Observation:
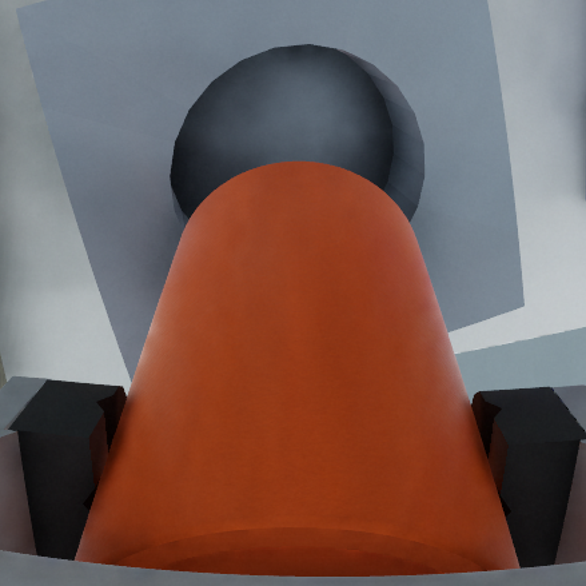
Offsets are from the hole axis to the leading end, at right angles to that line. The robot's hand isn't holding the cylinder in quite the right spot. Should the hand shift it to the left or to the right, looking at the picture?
It should shift it to the right.

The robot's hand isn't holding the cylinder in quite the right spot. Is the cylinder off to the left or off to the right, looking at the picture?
It's off to the left.

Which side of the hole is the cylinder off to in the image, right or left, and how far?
Left, 2.5 mm

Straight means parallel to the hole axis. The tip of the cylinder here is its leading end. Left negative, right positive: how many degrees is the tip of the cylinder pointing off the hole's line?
12.0°

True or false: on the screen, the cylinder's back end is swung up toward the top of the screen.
False

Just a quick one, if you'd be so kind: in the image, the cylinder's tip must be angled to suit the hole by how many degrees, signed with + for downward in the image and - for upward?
+5.0°

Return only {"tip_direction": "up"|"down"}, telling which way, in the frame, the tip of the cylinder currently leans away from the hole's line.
{"tip_direction": "up"}

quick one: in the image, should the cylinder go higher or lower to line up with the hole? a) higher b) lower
a
